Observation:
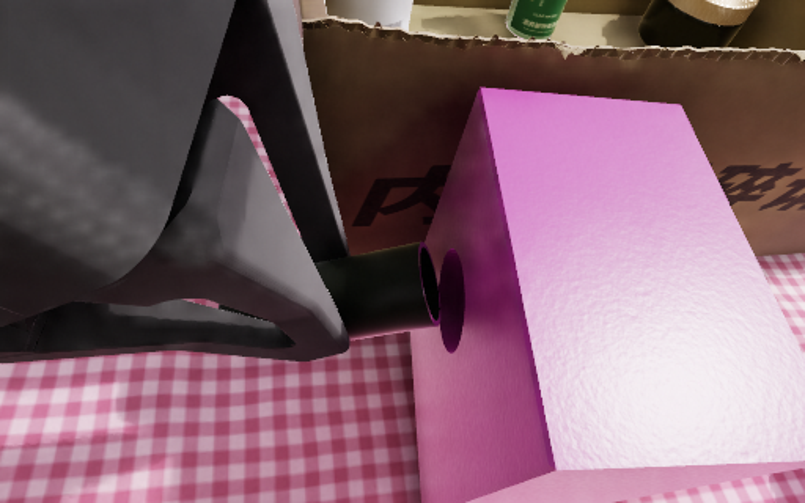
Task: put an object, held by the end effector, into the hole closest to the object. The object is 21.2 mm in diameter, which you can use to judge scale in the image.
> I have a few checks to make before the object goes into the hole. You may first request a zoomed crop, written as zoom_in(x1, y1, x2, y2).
zoom_in(310, 140, 560, 390)
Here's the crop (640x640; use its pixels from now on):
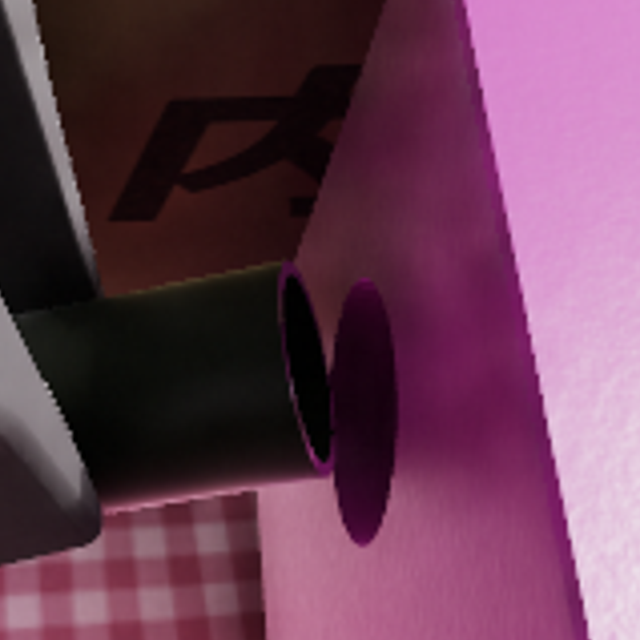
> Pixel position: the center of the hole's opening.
(359, 411)
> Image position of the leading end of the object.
(308, 367)
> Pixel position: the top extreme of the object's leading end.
(290, 260)
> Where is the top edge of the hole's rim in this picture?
(361, 278)
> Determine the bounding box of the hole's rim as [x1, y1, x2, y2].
[329, 278, 397, 546]
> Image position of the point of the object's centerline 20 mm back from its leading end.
(115, 403)
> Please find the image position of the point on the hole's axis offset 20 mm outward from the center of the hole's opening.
(155, 407)
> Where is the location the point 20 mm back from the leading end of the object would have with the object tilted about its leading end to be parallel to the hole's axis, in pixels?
(100, 363)
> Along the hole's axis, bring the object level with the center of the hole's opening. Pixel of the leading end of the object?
(363, 369)
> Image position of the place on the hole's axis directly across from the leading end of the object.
(305, 410)
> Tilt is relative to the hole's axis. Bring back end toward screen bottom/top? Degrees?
Toward screen top, 11°
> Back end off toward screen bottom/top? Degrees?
Toward screen bottom, 11°
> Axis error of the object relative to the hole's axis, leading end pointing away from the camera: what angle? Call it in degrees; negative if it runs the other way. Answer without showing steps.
-23
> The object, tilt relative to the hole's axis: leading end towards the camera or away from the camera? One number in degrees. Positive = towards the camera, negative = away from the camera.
23
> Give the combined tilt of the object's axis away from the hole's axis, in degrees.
26°
